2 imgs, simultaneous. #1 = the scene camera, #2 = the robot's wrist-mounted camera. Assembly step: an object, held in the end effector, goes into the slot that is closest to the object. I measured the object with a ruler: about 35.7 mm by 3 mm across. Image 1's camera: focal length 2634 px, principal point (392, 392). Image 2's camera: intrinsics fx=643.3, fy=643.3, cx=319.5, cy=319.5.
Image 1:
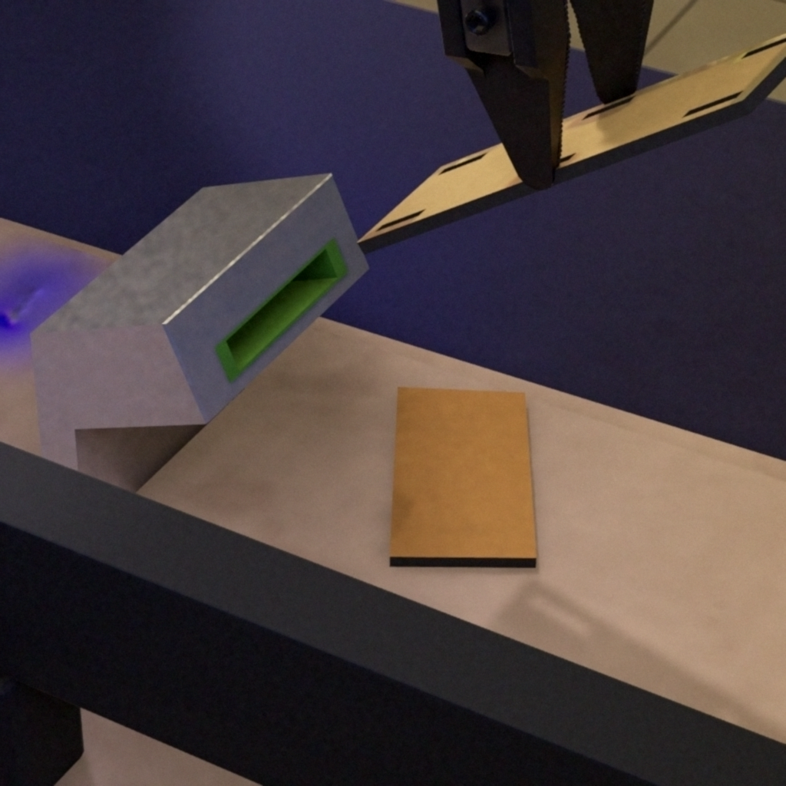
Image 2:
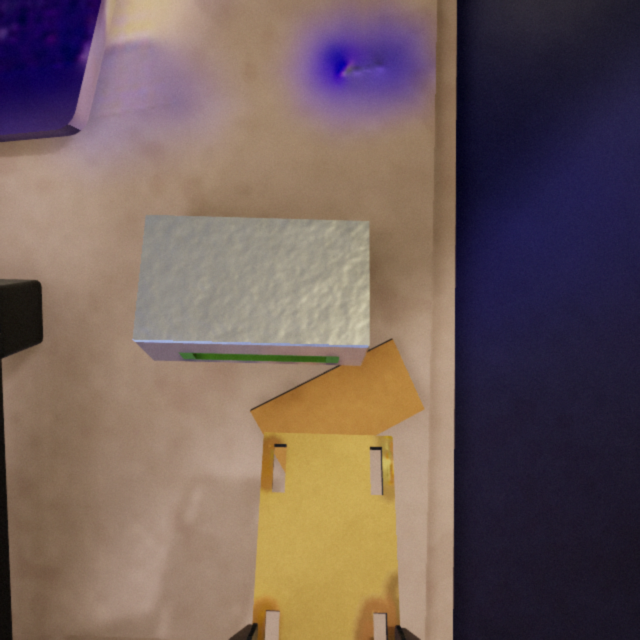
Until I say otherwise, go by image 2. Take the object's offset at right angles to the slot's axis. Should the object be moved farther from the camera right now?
Yes
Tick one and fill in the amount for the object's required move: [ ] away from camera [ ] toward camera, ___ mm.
Away from camera, 11 mm
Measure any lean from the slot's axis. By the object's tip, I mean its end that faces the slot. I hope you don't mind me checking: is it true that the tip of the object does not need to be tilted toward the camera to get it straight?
No
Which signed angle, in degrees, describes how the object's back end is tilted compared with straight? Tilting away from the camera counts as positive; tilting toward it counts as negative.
-12°
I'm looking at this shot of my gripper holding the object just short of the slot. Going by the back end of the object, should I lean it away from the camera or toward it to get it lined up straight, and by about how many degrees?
Away from the camera, 12°
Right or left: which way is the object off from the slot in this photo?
It's off to the right.
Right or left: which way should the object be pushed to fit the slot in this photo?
It should be pushed to the left.
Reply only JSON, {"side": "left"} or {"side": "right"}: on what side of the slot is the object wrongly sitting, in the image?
{"side": "right"}
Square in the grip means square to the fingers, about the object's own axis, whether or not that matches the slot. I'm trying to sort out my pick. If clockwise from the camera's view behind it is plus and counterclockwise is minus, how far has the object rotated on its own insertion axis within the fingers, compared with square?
2°
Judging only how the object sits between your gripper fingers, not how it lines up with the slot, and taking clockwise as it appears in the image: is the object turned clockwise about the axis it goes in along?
Yes
